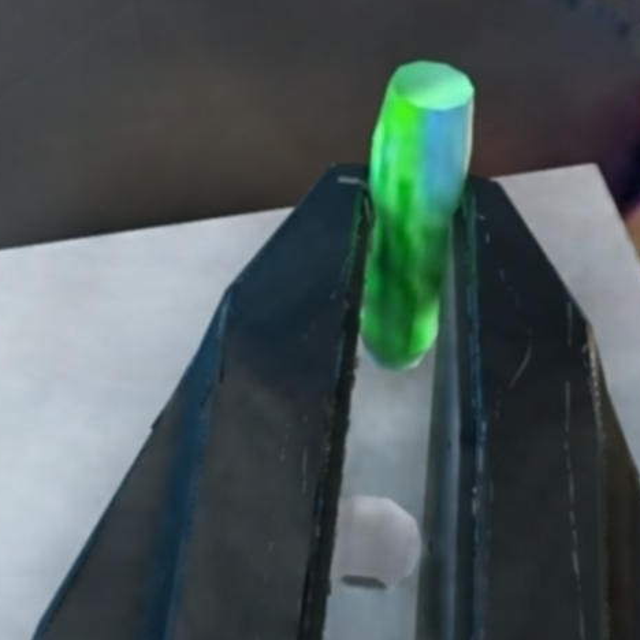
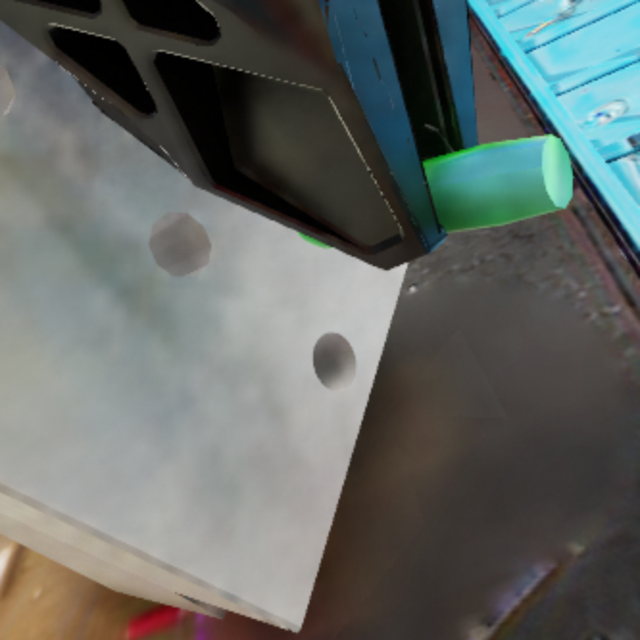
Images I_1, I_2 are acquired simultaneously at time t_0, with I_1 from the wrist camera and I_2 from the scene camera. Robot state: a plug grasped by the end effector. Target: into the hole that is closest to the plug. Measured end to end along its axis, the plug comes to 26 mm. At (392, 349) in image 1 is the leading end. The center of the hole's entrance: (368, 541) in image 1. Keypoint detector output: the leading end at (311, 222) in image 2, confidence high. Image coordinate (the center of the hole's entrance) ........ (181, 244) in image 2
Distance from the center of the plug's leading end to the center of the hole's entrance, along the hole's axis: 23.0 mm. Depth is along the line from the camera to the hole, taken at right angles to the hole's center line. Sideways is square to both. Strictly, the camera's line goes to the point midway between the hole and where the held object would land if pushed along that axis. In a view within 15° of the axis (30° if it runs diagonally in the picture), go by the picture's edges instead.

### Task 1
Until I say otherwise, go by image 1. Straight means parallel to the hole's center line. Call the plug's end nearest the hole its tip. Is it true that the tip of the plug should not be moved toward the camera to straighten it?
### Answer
Yes

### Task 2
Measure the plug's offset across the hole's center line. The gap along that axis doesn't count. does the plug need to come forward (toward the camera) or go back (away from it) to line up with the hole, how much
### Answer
forward, 4.9 mm

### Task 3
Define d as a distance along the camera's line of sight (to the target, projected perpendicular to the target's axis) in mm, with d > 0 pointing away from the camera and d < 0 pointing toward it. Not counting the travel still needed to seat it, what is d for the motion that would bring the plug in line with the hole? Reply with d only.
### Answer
-4.9
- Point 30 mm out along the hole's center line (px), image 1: (394, 349)
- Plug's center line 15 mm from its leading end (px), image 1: (417, 208)
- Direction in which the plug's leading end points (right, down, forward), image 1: [-0.12, 0.79, 0.60]
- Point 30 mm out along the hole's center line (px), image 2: (329, 160)
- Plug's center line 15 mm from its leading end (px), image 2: (429, 199)
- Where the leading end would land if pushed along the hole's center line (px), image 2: (202, 273)
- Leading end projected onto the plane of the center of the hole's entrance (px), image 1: (373, 492)
